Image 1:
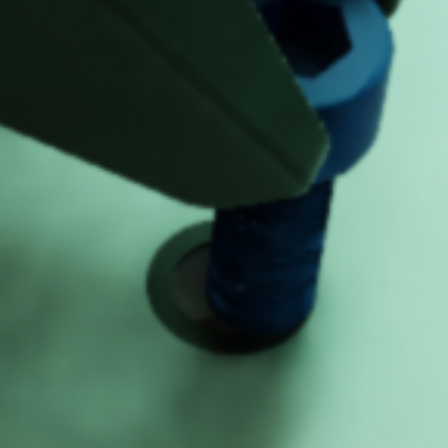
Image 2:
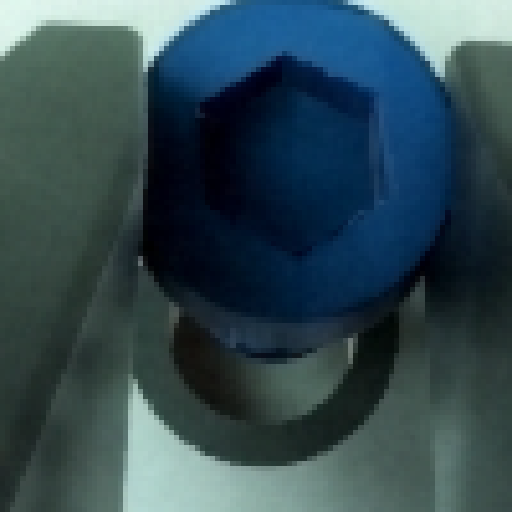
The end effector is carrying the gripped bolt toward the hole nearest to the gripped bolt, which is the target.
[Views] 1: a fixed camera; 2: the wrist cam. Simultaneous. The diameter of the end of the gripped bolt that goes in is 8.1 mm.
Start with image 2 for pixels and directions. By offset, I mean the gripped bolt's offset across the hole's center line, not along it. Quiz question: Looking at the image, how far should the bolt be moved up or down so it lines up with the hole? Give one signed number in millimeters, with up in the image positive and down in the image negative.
-2 mm
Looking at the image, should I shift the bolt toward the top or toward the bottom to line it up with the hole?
Shift it toward the bottom of the image.
